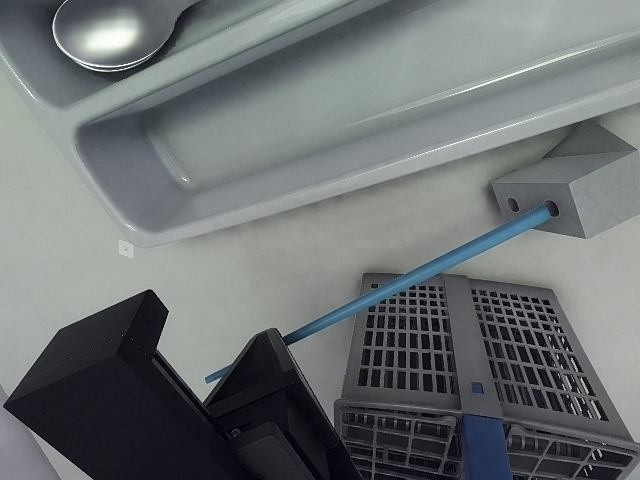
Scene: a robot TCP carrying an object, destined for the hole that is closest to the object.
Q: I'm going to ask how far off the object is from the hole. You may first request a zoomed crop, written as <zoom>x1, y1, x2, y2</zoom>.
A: <zoom>500, 170, 600, 270</zoom>
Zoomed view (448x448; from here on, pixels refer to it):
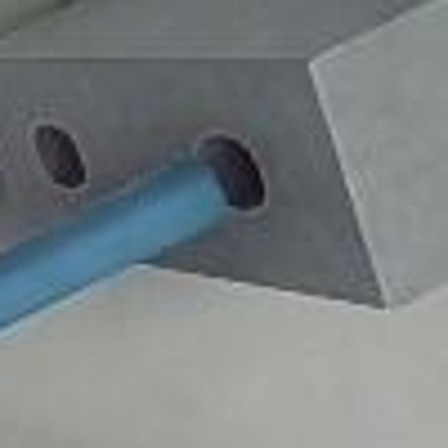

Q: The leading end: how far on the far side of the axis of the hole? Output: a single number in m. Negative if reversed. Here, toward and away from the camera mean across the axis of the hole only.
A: -0.0019

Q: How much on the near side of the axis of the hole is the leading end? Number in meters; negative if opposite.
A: +0.0019

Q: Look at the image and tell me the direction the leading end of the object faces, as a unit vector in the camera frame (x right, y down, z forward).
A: [0.90, -0.44, 0.03]

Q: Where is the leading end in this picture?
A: (204, 188)

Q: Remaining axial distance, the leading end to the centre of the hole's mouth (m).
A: 0.0046 m

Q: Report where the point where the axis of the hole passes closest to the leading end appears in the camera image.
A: (193, 190)

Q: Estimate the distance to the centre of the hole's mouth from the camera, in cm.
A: 21.4 cm

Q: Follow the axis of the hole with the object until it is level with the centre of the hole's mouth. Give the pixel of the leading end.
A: (242, 170)

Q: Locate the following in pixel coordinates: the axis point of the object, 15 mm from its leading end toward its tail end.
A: (82, 249)

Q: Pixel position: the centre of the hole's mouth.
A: (231, 172)
